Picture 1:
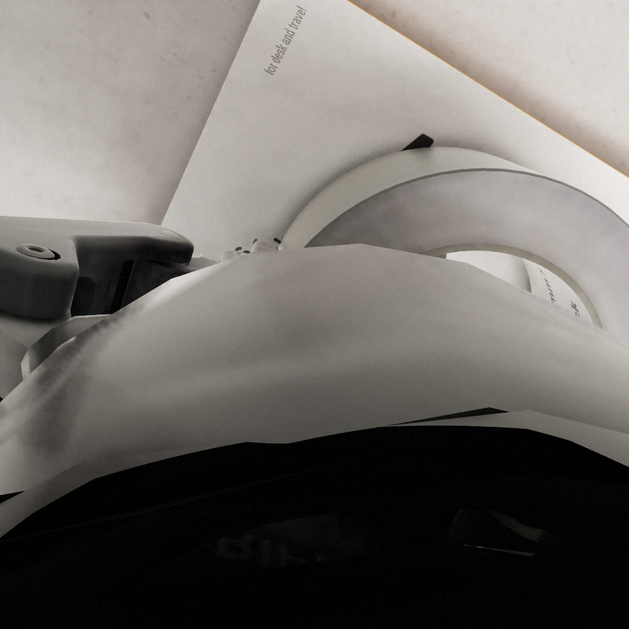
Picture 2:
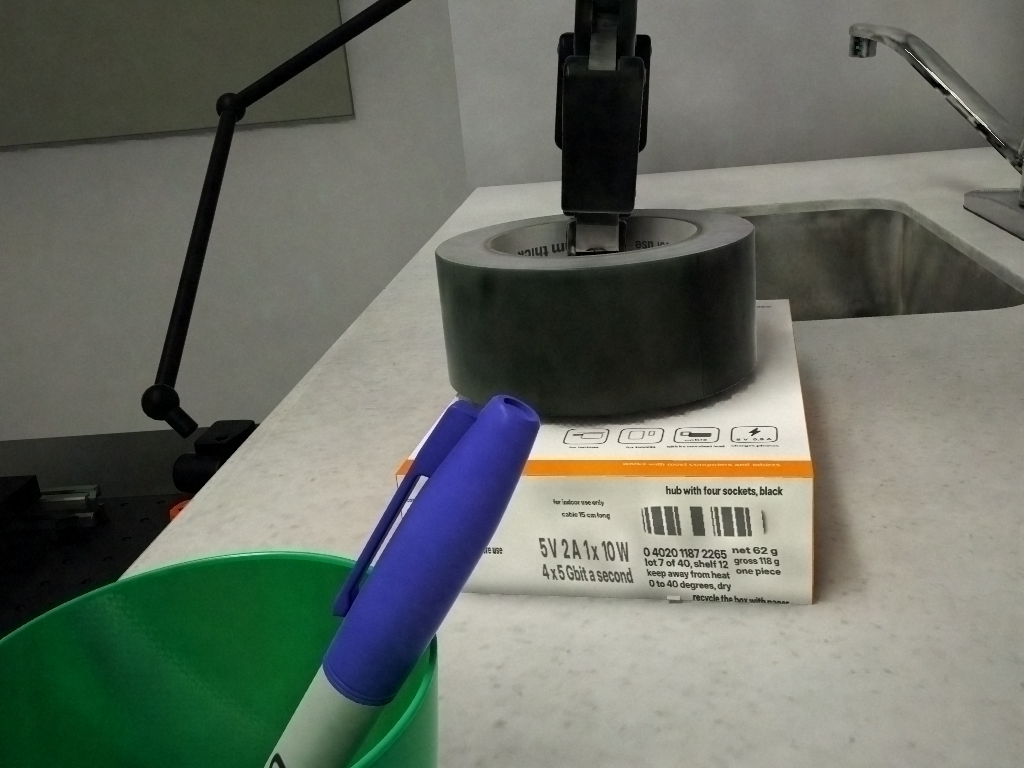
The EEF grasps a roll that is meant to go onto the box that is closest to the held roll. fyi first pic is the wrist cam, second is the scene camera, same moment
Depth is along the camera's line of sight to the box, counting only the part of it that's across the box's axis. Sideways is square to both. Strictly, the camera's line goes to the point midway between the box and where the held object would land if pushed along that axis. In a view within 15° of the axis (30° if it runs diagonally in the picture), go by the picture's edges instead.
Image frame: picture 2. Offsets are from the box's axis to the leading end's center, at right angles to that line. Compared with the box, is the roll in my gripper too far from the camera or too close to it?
It's too far from the camera.
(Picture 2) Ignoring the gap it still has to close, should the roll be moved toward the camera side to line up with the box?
Yes
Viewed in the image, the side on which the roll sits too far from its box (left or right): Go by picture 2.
Left
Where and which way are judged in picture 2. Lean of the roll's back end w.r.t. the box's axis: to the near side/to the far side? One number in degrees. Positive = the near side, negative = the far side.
-1
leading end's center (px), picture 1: [425, 314]
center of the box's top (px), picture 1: [438, 285]
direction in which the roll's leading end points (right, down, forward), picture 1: [-0.01, -0.38, 0.92]
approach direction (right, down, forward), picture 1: [-0.03, -0.39, 0.92]
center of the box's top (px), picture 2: [629, 369]
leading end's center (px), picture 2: [600, 363]
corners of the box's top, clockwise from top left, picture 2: [521, 307], [790, 298], [815, 476], [393, 474]
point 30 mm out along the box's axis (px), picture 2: [625, 294]
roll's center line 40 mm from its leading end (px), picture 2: [593, 261]
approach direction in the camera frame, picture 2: [0.09, 0.94, 0.32]
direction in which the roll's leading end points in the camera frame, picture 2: [0.09, 0.95, 0.31]
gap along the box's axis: 3.1 mm
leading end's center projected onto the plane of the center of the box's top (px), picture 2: [600, 371]
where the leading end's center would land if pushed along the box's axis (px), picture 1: [423, 311]
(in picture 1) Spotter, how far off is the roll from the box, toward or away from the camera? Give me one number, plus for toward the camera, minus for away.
-6.0 mm
